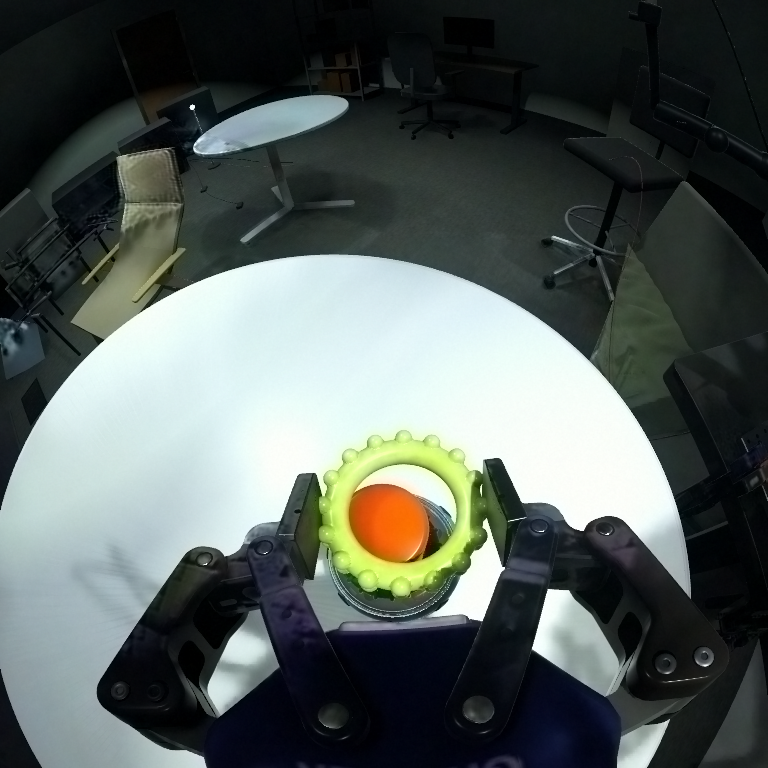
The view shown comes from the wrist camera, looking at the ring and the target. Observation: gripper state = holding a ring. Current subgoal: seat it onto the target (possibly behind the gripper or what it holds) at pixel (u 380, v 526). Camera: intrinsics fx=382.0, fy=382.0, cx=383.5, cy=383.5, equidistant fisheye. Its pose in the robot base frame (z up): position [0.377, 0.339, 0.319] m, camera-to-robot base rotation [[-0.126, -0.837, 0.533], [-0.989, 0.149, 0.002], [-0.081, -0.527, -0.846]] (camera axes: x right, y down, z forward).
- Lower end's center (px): (403, 517)
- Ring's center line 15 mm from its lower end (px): (401, 505)
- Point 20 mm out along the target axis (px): (375, 517)
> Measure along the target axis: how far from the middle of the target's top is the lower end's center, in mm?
Unclear when looking along the axis: about 0 to 9 mm. A look from the side would help.
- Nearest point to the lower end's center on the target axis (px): (379, 524)
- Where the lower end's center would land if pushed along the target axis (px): (403, 519)
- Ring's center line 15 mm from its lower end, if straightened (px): (401, 508)
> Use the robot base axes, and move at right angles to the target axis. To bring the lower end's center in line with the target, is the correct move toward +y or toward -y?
+y
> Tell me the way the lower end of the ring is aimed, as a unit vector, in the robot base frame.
[-0.09, 0.01, -1.00]
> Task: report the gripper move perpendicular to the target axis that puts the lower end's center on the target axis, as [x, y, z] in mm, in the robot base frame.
[-1.7, 9.9, 0.0]
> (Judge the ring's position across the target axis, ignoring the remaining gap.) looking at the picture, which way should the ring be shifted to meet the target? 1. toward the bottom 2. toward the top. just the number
1
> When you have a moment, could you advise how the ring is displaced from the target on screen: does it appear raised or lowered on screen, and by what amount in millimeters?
Raised, 2.9 mm
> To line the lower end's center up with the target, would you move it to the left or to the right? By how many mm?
Left, 9.6 mm
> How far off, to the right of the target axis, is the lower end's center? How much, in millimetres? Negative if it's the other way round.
9.6
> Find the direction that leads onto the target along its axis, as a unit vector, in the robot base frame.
[0.00, 0.00, -1.00]
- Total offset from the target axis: 10.0 mm
